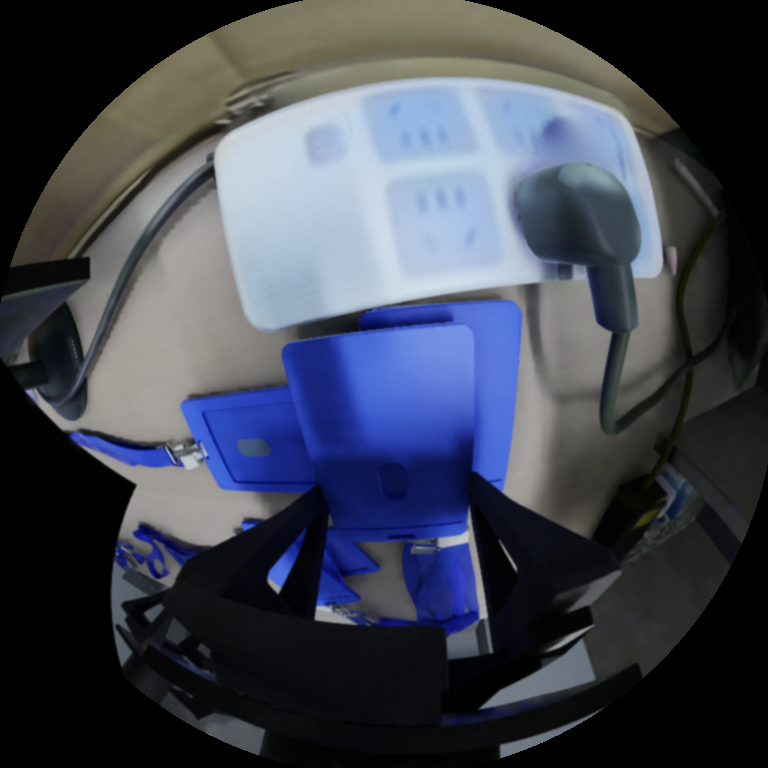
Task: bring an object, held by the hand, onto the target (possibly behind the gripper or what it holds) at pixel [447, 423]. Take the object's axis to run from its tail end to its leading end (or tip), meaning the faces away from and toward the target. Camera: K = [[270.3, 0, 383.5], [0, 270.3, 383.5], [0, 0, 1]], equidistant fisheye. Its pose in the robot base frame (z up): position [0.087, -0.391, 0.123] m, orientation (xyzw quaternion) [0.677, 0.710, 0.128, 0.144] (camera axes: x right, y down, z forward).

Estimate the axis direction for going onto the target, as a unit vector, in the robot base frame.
[0.00, 0.00, -1.00]
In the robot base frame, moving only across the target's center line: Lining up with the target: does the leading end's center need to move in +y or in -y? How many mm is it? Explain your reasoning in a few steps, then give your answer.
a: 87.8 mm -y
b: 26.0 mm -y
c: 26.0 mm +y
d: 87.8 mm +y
Move right ≈ 27.4 mm, along [-0.24, 0.97, 0.00]
Move away from the camera ≈ -2.6 mm, along [0.97, 0.24, 0.00]
y: 27.4 × 0.97 + -2.6 × 0.24 = 26.0 mm
Final answer: c
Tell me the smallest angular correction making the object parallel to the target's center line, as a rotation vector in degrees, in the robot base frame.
[-1, 1, 0]
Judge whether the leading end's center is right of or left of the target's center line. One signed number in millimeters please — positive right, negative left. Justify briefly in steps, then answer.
Leading end at (391, 458), target at (447, 423)
Gap along the axis ≈ 16.9 mm
Pushed straight on, it lands at (391, 437)
Its miss has a component of 57.8 px left
Scale that way ≈ 2.11 px/mm
Offset = 57.8 / 2.11 = 27.4 mm
Final answer: -27.4
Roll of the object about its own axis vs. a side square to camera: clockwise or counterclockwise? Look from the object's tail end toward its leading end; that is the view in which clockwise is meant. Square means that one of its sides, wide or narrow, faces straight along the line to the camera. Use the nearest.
counterclockwise
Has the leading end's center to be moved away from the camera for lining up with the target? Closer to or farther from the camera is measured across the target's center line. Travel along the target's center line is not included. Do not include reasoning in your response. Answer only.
no
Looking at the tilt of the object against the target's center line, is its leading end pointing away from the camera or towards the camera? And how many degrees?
1 degree away
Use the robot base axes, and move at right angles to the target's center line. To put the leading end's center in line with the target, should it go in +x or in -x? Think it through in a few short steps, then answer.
Move right ≈ 27.4 mm, along [-0.24, 0.97, 0.00]
Move away from the camera ≈ -2.6 mm, along [0.97, 0.24, 0.00]
x: 27.4 × -0.24 + -2.6 × 0.97 = -9.1 mm
Final answer: -x
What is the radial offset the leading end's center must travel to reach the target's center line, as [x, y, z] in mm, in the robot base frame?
[-8.9, 26.1, 0.0]
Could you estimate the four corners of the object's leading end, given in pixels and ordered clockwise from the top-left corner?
(283, 342), (471, 320), (464, 528), (341, 536)
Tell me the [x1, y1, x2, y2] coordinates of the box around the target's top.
[355, 299, 520, 508]
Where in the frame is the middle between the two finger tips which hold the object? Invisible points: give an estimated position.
(395, 490)
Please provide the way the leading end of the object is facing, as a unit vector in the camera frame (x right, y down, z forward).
[0.05, -0.37, 0.93]
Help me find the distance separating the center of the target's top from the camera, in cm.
12.9 cm
